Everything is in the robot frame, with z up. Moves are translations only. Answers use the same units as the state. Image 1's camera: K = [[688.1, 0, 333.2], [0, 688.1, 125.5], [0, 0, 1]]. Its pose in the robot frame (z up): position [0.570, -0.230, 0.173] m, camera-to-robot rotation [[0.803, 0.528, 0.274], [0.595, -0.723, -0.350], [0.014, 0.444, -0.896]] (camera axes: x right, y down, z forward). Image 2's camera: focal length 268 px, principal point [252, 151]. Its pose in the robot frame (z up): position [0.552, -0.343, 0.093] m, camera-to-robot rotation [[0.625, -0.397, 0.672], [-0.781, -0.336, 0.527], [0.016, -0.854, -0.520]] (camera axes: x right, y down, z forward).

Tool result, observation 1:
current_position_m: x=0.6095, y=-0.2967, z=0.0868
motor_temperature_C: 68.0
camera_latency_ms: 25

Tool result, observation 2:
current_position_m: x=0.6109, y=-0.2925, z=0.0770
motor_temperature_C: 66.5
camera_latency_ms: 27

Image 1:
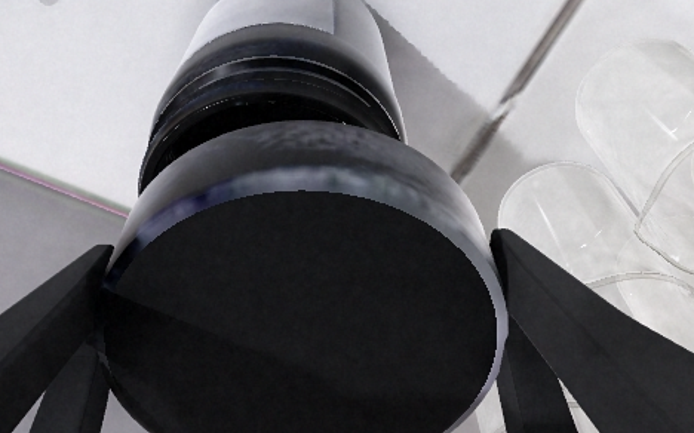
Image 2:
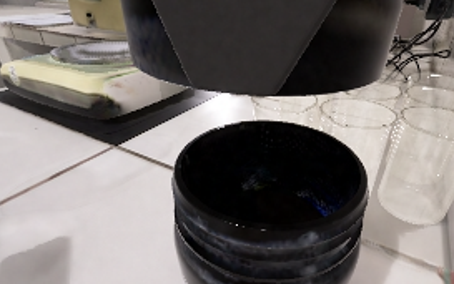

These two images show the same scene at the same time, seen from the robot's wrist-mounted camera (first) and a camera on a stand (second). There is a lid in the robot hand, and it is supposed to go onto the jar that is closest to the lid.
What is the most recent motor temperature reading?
66.5 C
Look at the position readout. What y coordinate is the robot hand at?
-0.2925
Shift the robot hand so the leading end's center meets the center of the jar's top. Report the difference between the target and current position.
x=-0.0035, y=-0.0083, z=-0.0284
